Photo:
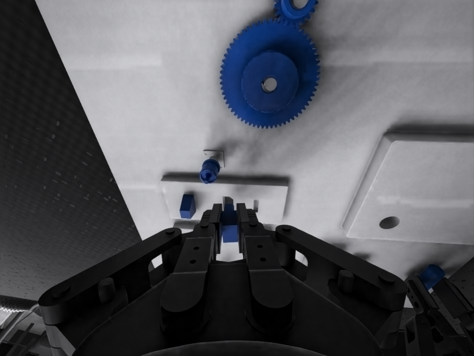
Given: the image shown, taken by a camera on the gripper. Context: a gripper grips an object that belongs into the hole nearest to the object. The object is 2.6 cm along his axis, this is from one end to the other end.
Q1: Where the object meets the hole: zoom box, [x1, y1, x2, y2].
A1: [190, 160, 290, 260]
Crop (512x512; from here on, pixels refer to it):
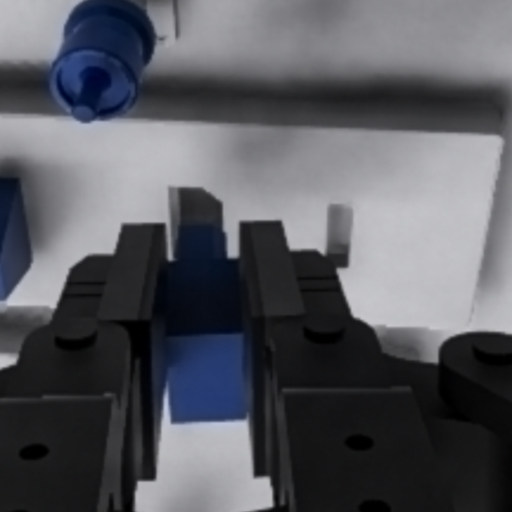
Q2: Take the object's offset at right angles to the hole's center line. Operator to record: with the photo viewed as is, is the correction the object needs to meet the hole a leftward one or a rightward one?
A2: Leftward
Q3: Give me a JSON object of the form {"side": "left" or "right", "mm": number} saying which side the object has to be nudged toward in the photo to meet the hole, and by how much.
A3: {"side": "left", "mm": 2.5}
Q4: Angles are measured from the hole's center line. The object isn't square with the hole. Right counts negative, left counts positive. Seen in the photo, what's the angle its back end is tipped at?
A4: -7°
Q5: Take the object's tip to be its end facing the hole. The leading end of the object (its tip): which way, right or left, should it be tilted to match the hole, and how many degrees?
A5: Right, 7°
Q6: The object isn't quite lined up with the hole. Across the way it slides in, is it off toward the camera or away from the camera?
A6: toward
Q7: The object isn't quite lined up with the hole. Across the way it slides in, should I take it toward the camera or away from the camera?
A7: away
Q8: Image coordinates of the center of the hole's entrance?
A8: (195, 226)
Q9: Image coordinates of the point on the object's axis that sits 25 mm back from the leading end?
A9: (206, 376)
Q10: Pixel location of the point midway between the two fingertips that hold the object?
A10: (203, 298)
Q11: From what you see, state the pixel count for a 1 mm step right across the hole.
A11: 5.3
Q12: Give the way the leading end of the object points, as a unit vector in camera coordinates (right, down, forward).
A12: [-0.04, -0.59, 0.81]
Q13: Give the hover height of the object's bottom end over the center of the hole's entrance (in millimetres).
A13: 14.0 mm
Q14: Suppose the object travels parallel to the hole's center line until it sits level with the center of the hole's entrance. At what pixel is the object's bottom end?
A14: (212, 205)
